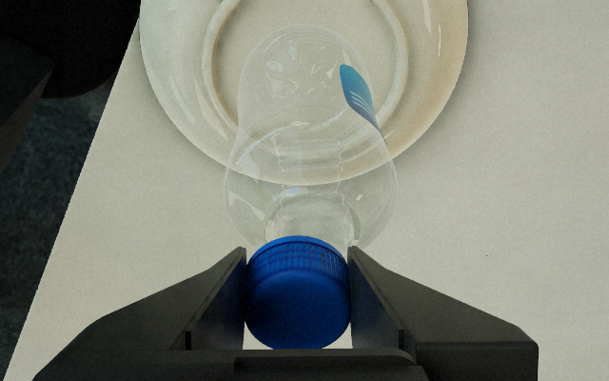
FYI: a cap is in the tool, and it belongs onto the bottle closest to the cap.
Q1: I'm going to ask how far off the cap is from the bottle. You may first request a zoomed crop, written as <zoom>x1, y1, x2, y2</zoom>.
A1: <zoom>150, 140, 390, 380</zoom>
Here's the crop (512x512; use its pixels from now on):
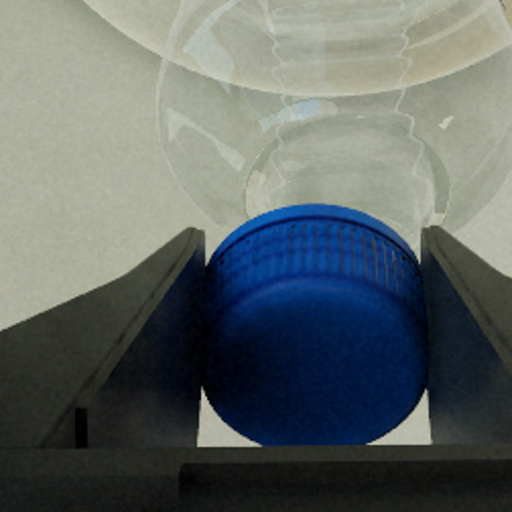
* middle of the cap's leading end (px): [313, 294]
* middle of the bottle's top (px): [350, 272]
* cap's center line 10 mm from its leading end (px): [314, 342]
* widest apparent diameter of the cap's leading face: 225 px
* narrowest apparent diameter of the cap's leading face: 176 px
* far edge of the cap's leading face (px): [317, 378]
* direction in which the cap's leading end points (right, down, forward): [-0.03, -0.51, 0.86]
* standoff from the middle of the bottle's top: 4.2 mm
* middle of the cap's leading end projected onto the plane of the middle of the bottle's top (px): [312, 274]
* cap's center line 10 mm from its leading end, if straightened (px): [314, 346]
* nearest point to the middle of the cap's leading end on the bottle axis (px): [352, 292]
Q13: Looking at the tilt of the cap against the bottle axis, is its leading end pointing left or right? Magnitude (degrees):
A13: 0 degrees
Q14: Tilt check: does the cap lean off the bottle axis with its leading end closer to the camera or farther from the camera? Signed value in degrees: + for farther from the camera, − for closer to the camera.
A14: 4
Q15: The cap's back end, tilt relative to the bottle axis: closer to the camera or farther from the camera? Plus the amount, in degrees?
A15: 4 degrees closer
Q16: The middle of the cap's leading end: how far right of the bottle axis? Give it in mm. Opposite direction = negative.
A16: -5.5
